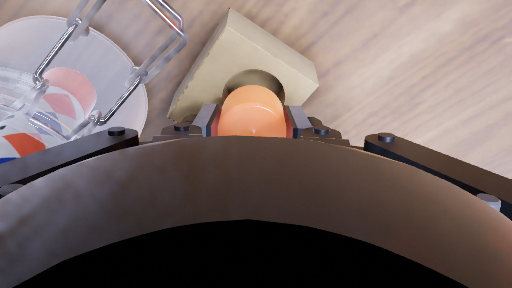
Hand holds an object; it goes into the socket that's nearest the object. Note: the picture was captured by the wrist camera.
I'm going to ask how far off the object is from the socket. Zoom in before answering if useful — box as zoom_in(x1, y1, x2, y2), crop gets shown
zoom_in(190, 40, 340, 190)
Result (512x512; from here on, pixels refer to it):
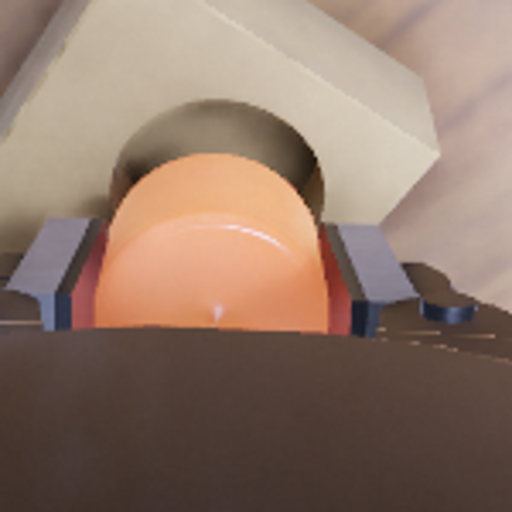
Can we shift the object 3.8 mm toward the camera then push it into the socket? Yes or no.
No. Swing the object's tail end 15° away from the camera, pivoting on its leading end. Then make that move, and push it straight in.
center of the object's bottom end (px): [213, 257]
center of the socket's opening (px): [217, 196]
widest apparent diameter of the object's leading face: 212 px
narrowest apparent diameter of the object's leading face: 201 px
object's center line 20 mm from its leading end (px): [211, 313]
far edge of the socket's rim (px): [214, 284]
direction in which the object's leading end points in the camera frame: [0.00, -0.39, 0.92]
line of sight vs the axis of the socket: 31°
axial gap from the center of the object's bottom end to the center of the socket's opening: 8.6 mm
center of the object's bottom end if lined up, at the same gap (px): [216, 232]
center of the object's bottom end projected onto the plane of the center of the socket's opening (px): [214, 221]
